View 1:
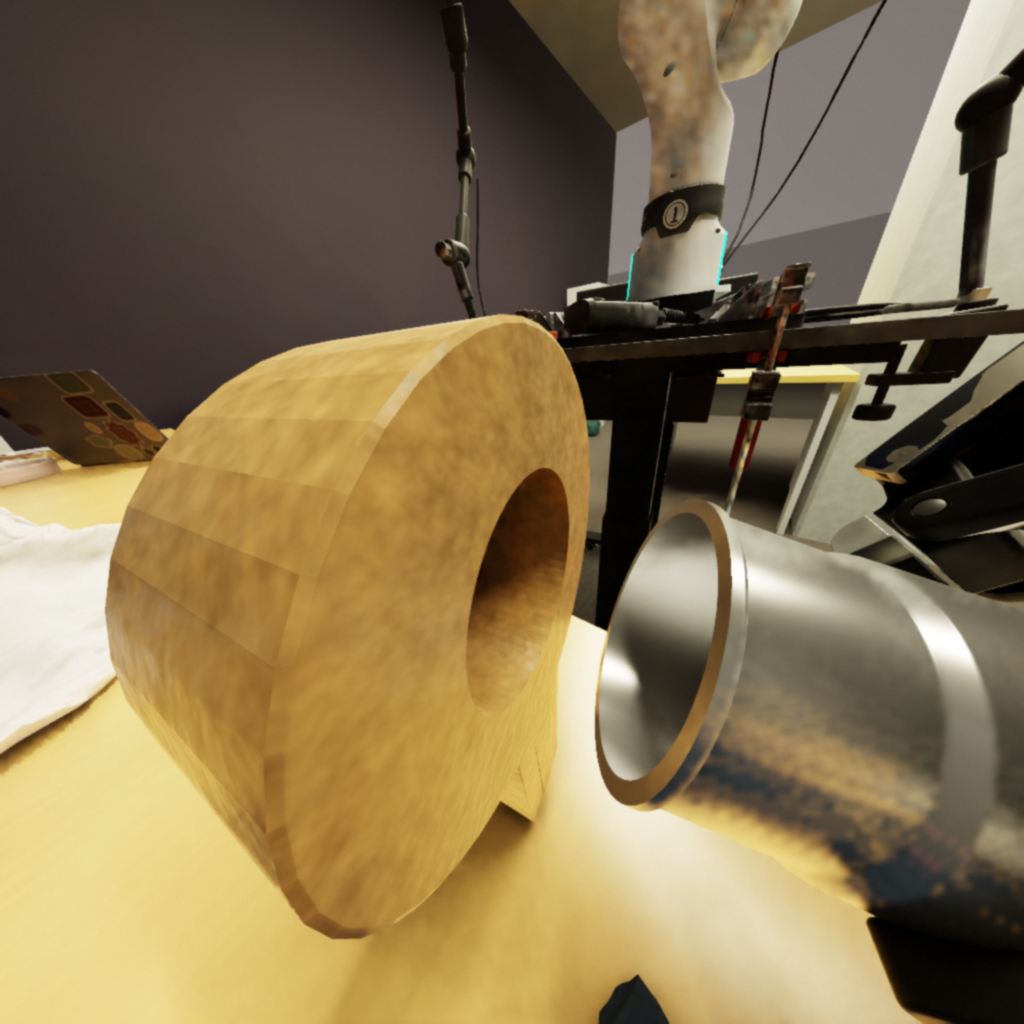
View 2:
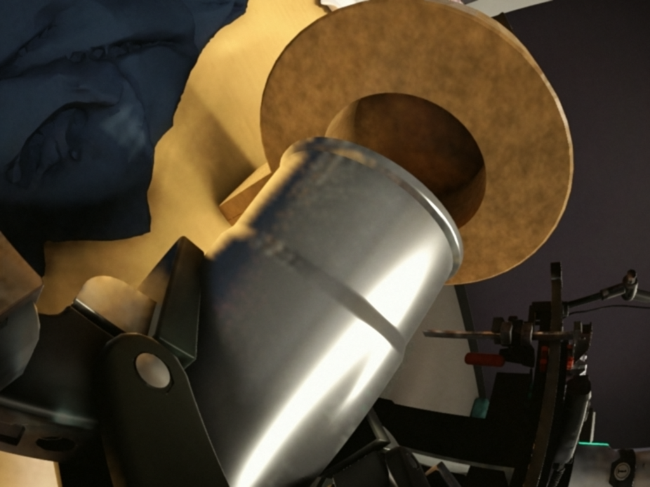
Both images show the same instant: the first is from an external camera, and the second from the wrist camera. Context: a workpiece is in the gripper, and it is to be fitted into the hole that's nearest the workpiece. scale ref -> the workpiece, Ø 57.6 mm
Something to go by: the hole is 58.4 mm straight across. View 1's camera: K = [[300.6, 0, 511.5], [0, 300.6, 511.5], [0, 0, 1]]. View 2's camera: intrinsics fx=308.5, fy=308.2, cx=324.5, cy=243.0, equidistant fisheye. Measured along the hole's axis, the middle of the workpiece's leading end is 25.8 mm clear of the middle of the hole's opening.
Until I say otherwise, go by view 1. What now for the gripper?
Tilt the workpiece's tail end 6° up in the image and 17° closer to the camera, pivoting on its leading end. Move the workpiece 2.6 mm up in the image. Then slide it straight in.
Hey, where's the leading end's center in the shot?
(642, 627)
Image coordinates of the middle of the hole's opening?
(534, 584)
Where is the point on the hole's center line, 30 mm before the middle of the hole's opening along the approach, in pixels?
(666, 621)
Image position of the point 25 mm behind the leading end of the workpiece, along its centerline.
(770, 678)
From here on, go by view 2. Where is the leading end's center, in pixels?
(366, 218)
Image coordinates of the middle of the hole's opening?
(399, 175)
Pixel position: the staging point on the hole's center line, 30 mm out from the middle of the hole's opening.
(368, 233)
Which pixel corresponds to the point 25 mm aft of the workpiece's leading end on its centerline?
(315, 291)
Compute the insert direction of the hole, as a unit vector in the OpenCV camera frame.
[0.45, -0.68, 0.58]
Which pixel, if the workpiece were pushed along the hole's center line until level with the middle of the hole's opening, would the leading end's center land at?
(393, 171)
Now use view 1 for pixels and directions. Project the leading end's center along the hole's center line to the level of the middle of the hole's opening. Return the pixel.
(530, 595)
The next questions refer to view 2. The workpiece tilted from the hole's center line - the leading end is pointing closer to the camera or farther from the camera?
closer
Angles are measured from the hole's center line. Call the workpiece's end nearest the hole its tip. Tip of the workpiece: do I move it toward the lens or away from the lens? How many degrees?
Away from the lens, 18°
